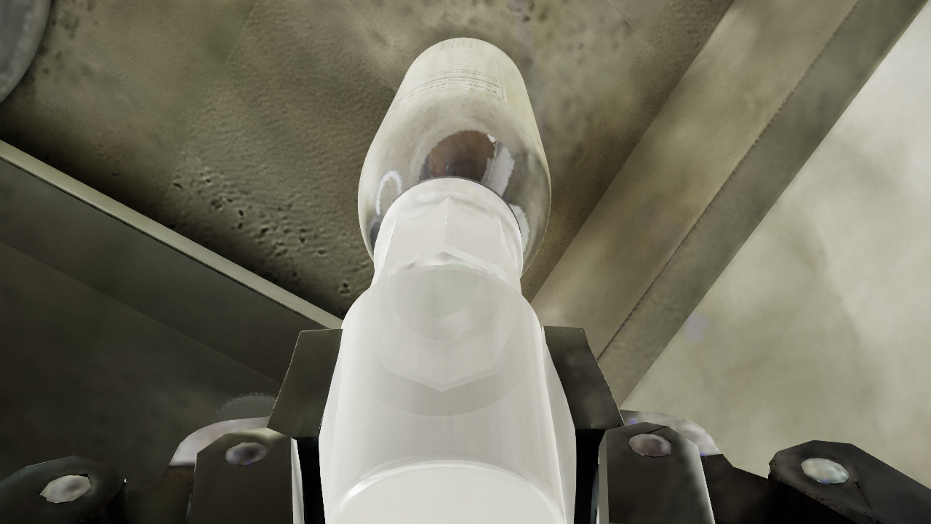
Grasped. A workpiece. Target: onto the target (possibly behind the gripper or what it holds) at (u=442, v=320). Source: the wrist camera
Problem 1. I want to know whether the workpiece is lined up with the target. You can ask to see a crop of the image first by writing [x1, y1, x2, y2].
[210, 144, 590, 524]
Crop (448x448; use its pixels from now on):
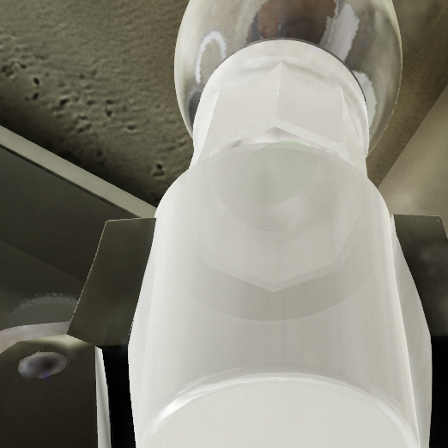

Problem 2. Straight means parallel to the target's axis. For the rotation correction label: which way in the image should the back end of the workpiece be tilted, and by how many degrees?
Left, 4.4°

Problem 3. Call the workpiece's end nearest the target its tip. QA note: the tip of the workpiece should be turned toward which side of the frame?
Right

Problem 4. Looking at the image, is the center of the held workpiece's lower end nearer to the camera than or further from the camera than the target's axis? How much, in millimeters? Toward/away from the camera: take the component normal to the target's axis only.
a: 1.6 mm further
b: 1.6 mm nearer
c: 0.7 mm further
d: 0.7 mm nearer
a

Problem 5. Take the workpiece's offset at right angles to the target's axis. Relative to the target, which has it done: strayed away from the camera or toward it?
away

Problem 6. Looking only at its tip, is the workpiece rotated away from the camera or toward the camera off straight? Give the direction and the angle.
Toward the camera, 12.6°

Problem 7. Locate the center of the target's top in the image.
[273, 207]

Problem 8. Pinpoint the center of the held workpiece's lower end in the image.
[272, 240]

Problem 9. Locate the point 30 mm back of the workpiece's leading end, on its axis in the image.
[276, 397]

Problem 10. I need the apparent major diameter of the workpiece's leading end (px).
239 px

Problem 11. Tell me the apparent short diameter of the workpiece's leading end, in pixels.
182 px

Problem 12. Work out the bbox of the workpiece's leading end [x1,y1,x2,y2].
[151, 142, 390, 325]

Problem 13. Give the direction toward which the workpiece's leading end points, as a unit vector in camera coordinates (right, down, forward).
[-0.04, -0.57, 0.82]

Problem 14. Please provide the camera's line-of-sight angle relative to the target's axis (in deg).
25.9°

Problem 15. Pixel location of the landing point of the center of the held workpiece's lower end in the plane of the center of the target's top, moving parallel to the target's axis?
[274, 216]
